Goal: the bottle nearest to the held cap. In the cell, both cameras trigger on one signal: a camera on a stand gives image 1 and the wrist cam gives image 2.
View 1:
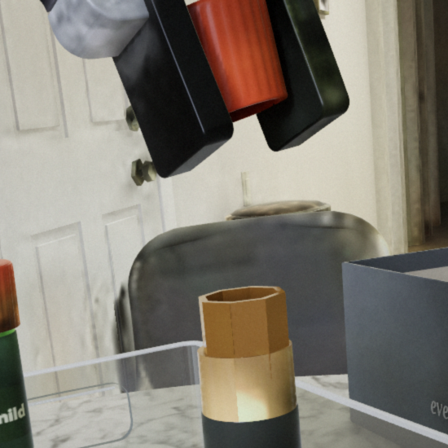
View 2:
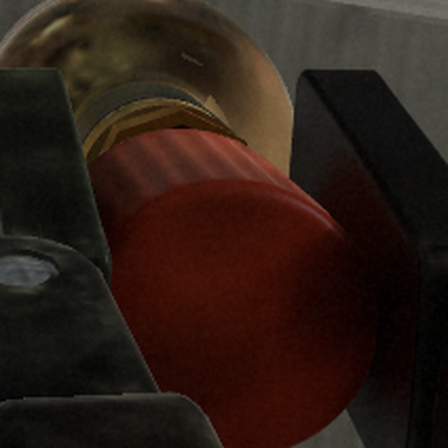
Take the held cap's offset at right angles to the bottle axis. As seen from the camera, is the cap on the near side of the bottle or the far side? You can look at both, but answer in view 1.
far

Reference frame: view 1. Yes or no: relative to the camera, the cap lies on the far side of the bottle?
Yes

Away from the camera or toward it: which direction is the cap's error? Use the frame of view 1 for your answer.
Away from the camera.

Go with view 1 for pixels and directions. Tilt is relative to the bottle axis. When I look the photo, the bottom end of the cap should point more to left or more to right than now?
left

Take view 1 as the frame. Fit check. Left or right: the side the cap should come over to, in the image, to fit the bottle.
Left

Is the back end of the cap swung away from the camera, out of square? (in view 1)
Yes
